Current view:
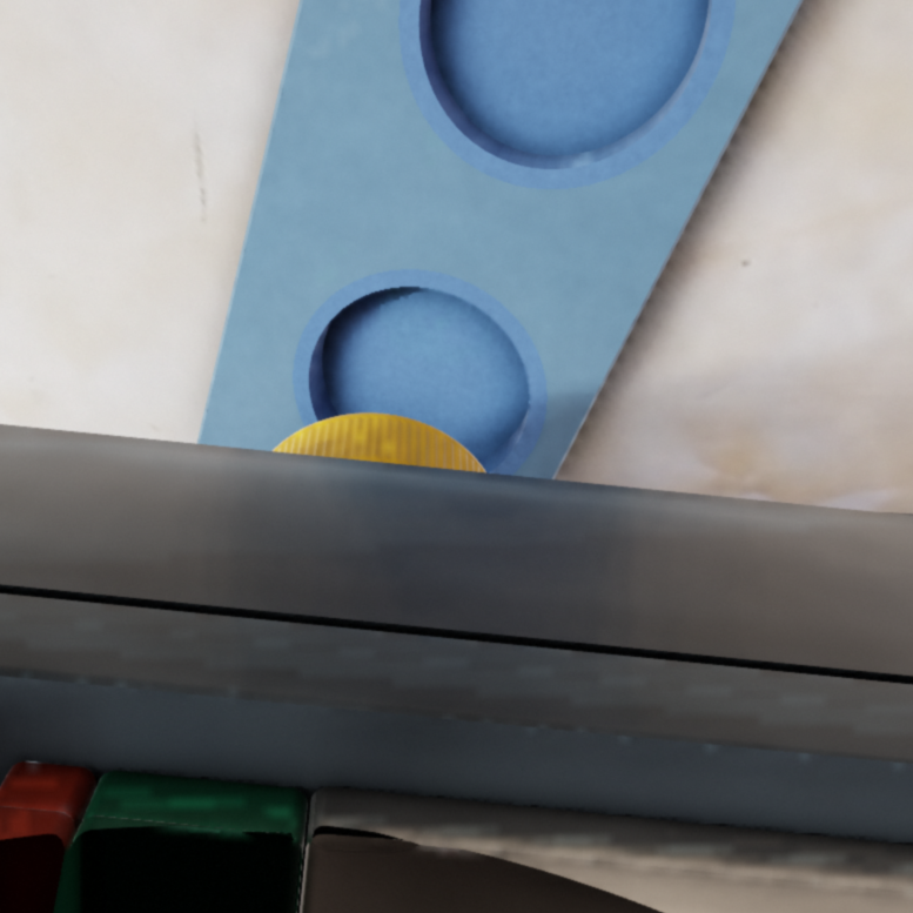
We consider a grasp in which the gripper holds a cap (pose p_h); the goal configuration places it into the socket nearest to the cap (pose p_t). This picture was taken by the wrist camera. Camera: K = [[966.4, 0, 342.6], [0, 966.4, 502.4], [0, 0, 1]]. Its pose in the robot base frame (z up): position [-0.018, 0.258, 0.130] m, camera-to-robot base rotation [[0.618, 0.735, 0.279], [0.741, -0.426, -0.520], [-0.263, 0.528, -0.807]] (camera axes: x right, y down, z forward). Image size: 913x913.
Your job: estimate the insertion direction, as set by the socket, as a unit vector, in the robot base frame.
[0.00, 0.00, -1.00]
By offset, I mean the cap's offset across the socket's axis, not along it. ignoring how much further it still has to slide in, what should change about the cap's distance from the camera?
make it closer
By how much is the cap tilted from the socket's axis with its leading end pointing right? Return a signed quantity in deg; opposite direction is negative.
-10
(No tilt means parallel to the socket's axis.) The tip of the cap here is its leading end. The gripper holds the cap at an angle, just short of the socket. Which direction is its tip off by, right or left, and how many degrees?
Left, 10 degrees
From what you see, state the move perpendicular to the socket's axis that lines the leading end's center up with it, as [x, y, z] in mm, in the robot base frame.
[-2.4, 0.4, 0.0]
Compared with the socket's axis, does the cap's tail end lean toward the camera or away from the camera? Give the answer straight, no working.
Toward
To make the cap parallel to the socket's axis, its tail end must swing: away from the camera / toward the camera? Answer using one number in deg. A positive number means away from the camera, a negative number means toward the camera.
5
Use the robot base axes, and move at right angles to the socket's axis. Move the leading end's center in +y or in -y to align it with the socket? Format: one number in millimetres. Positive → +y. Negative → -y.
0
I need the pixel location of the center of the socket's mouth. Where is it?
(415, 394)
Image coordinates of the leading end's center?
(372, 527)
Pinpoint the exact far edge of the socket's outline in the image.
(378, 479)
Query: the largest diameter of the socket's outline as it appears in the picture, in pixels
224 px
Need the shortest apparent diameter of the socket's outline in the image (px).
198 px
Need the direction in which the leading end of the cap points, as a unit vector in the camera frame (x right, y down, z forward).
[0.08, -0.52, 0.85]
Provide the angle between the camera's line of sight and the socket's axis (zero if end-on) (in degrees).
29 degrees
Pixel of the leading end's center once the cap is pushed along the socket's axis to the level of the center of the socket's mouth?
(423, 408)
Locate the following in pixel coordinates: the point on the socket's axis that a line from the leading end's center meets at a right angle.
(362, 511)
